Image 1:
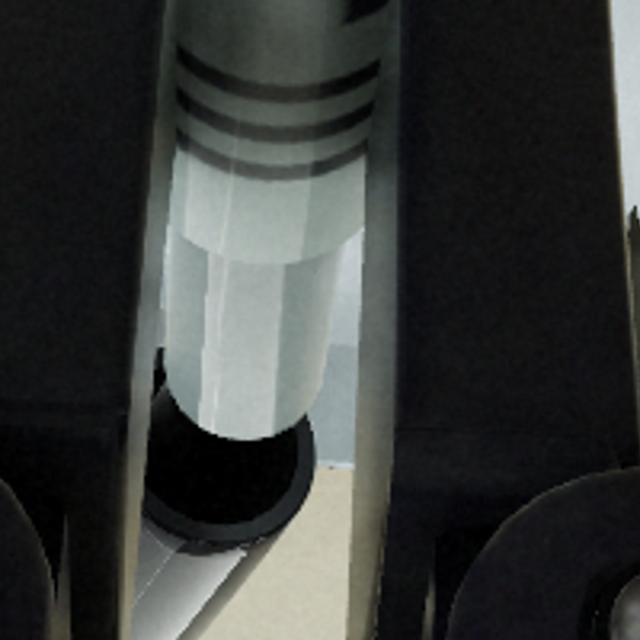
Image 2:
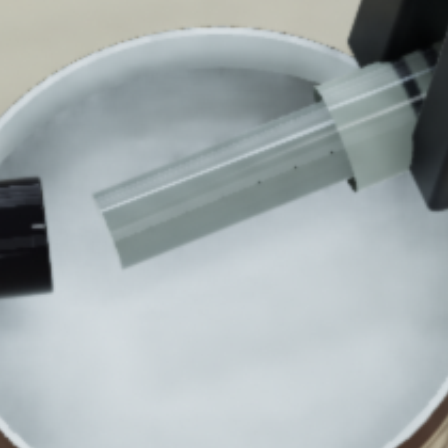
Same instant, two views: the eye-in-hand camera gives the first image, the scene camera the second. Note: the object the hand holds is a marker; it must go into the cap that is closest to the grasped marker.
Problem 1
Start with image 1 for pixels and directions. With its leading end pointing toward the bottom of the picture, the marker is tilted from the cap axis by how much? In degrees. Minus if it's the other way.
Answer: -4
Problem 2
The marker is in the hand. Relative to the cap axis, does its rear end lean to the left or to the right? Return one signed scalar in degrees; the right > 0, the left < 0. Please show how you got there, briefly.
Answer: Leading end at (244, 362)
30 mm back along its center line: (268, 110)
If it were straight, that would be at (432, 84)
The difference has a component of 159.2 px to the left
At about 20.56 px/mm, that's 159.2 / 20.56 = 7.7 mm
Its rear end leans asin(7.7 / 30) = 15° that way, so its leading end points to the right
Answer: -15
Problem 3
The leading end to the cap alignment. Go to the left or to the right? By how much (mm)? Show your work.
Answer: Leading end at (244, 362), cap at (213, 438)
Gap along the axis ≈ 6.5 mm
Pushed straight in, it lands at (211, 411)
Its miss has a component of 2.3 px to the left
Scale that way ≈ 16.72 px/mm
Offset = 2.3 / 16.72 = 0.1 mm
Answer: 0.1 mm right
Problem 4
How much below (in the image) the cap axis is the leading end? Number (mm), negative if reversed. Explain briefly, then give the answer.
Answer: Leading end at (244, 362), cap at (213, 438)
Gap along the axis ≈ 6.5 mm
Pushed straight in, it lands at (211, 411)
Its miss has a component of 26.3 px toward the top of the picture
Scale that way ≈ 16.11 px/mm
Offset = 26.3 / 16.11 = 1.6 mm
Answer: -1.6
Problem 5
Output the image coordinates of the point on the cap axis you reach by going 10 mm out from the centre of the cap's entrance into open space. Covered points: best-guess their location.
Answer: (265, 362)
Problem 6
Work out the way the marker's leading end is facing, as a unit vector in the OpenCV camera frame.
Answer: [-0.05, 0.56, 0.83]
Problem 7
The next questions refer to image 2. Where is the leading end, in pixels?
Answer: (107, 232)
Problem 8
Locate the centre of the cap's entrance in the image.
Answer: (47, 234)
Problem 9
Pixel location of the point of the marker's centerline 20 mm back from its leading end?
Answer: (277, 163)
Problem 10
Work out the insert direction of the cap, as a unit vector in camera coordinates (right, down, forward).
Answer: [-0.99, 0.12, -0.08]
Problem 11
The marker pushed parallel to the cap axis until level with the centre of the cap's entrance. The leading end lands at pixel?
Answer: (48, 239)
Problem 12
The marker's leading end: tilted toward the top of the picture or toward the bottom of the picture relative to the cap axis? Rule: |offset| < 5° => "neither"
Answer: Down
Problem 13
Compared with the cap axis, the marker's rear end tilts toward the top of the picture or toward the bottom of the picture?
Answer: Up
